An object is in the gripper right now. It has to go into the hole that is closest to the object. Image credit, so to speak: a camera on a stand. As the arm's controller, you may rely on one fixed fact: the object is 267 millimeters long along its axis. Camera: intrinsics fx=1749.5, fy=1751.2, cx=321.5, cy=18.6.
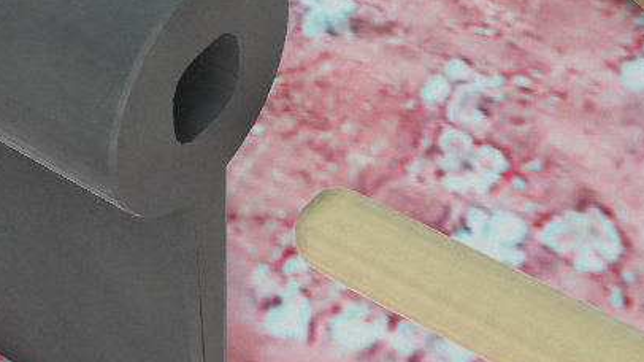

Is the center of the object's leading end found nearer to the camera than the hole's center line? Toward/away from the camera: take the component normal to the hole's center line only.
Yes
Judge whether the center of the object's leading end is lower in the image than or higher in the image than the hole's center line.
Lower
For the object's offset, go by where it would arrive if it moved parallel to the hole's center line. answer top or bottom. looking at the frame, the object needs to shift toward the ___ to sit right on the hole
top
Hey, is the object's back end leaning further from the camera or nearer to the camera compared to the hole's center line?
Nearer
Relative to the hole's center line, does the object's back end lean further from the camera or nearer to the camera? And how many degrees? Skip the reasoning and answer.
8° nearer
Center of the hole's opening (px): (206,87)
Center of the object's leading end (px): (308,217)
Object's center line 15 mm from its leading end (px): (449,288)
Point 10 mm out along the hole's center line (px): (294,132)
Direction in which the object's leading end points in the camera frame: [-0.78, -0.33, 0.53]
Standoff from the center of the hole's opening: 16.5 mm
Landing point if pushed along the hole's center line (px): (159,138)
